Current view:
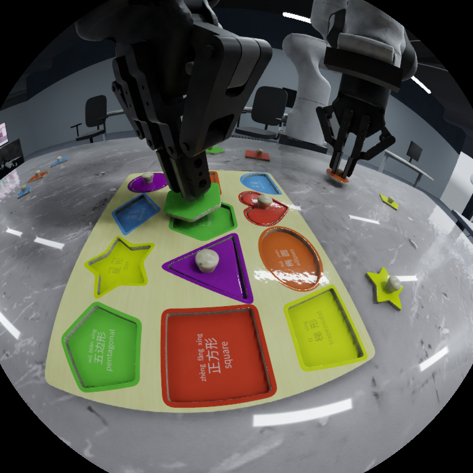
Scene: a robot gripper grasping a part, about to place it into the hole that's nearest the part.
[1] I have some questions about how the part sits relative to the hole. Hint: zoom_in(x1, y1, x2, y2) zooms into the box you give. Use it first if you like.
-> zoom_in(140, 150, 270, 280)
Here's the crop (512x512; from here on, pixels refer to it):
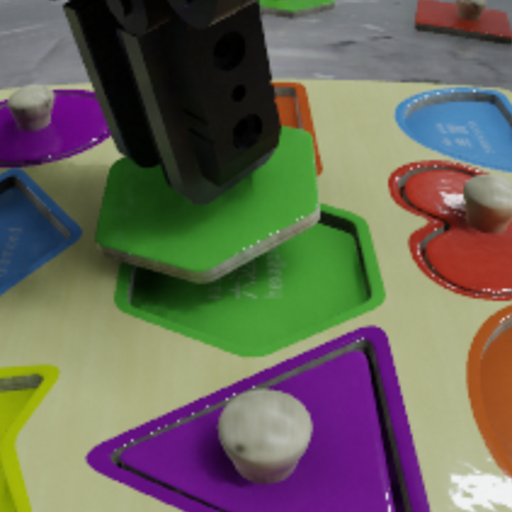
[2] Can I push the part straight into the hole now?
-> No. Tilt the part's top 11° right and 8° away from the camera, pivoting on its lower end. Move the part 8 mm right and 10 mm toward the camera. Then slide it straight in.
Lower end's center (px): (210, 195)
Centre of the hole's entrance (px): (248, 257)
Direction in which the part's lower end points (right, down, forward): [0.05, 0.62, 0.78]
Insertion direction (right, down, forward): [-0.11, 0.74, 0.66]
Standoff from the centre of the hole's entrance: 9 mm
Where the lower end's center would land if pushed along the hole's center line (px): (211, 231)
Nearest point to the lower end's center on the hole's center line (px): (248, 220)
